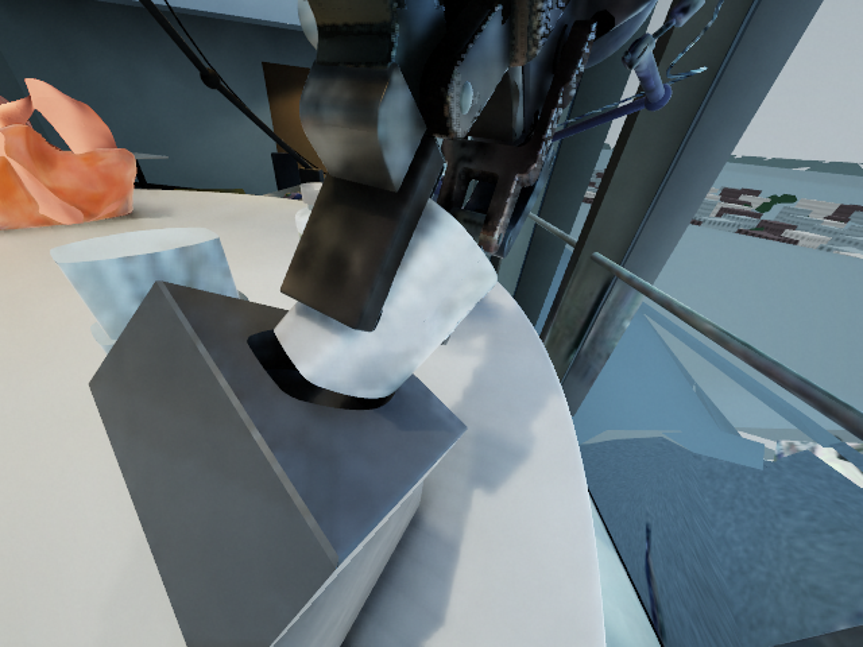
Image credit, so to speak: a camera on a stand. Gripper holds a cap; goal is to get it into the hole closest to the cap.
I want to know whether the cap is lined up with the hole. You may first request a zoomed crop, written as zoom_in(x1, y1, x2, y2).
zoom_in(200, 130, 530, 460)
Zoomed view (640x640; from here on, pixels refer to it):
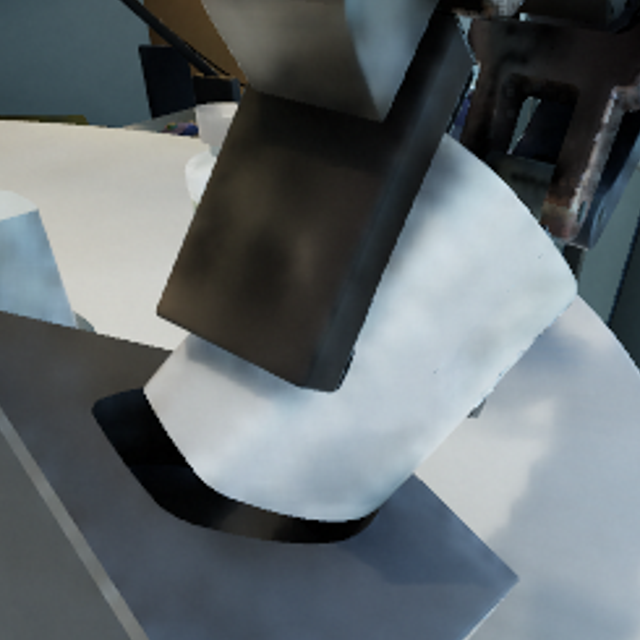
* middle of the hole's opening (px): (270, 458)
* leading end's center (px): (292, 444)
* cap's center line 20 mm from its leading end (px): (379, 346)
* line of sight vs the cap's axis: 66°
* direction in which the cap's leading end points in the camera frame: [-0.68, 0.73, 0.13]
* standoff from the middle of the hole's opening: 3.0 mm
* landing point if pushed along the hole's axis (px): (280, 459)
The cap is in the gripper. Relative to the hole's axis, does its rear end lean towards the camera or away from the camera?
towards
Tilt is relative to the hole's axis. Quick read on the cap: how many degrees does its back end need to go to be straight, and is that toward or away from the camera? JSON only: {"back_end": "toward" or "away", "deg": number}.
{"back_end": "away", "deg": 2}
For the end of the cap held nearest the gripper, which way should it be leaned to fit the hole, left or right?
left
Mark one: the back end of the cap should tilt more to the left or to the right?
left
